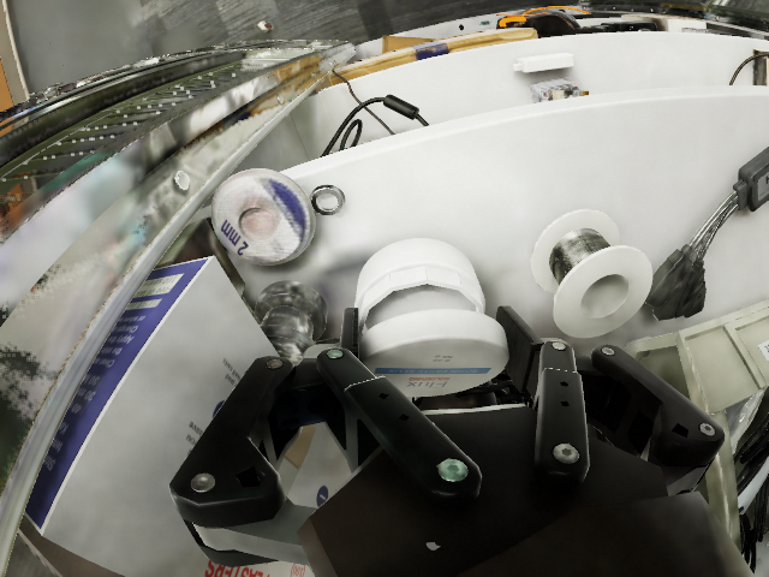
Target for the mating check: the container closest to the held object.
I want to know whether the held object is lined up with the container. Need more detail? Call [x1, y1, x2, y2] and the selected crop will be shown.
[320, 220, 560, 460]
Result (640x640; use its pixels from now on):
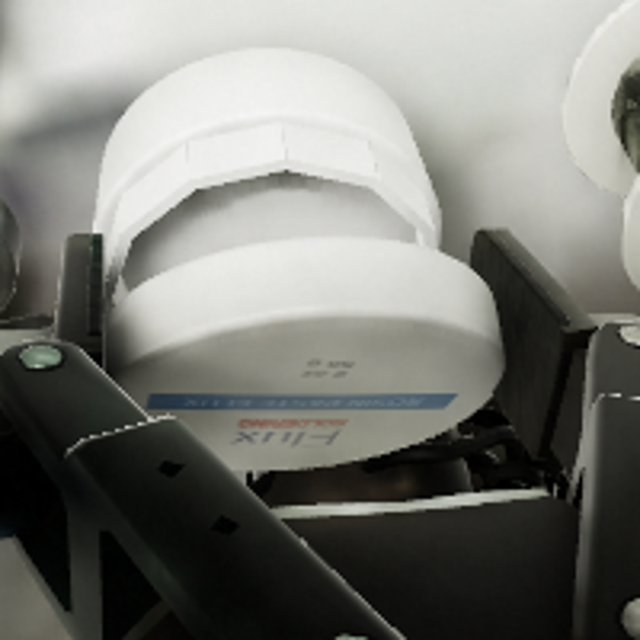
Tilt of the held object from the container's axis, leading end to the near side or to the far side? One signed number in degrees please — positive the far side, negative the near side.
-16
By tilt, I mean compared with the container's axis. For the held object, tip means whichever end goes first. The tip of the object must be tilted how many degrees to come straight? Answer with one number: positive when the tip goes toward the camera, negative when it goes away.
-16°
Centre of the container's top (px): (274, 296)
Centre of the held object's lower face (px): (296, 336)
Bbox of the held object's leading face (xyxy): [96, 232, 493, 409]
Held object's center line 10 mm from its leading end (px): (302, 393)
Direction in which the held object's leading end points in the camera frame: [-0.04, -0.82, 0.57]
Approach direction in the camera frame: [-0.01, -0.63, 0.78]
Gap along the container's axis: 9 mm
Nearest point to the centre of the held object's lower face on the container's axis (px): (279, 336)
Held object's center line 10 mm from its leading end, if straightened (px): (302, 384)
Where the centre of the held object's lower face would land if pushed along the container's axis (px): (290, 296)
